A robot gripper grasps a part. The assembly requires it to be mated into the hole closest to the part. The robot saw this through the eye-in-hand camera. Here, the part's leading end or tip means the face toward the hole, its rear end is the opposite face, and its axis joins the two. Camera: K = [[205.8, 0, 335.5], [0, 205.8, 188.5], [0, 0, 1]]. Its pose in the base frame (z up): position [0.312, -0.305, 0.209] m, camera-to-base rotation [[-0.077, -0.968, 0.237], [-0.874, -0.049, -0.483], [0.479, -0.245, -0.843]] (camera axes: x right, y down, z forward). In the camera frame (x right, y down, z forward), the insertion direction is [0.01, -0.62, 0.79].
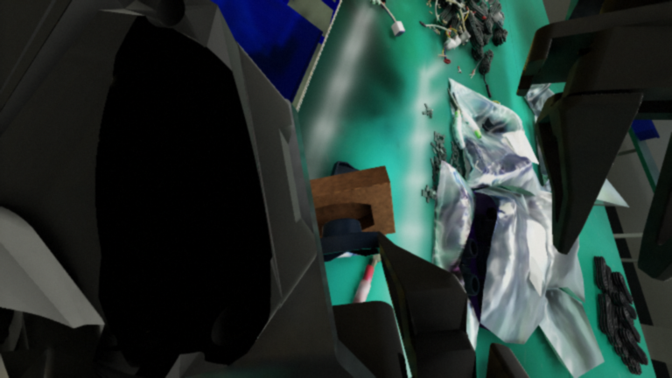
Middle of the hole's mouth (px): (337, 220)
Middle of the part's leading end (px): (341, 223)
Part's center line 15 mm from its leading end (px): (343, 243)
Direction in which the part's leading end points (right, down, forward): [-0.09, -0.87, 0.48]
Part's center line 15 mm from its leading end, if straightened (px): (341, 239)
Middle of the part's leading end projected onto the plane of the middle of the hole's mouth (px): (340, 216)

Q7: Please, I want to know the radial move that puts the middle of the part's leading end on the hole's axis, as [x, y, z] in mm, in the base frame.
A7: [-2.5, 0.9, -4.4]

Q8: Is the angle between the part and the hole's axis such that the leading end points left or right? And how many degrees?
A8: 6° left

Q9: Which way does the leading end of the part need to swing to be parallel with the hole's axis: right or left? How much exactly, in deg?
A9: 6° right

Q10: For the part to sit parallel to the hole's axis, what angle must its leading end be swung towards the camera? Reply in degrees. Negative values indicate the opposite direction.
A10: -23

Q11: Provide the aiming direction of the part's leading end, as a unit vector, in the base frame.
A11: [0.97, -0.11, -0.24]

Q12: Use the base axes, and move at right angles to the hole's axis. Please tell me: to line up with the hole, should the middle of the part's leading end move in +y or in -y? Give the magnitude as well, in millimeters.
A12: 0.9 mm +y

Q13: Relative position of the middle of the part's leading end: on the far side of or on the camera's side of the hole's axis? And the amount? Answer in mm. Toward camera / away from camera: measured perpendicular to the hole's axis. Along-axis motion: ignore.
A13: 4.4 mm to the camera's side

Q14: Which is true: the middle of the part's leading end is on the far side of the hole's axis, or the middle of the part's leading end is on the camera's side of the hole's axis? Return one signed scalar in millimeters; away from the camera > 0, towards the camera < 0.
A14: -4.4
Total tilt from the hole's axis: 24°
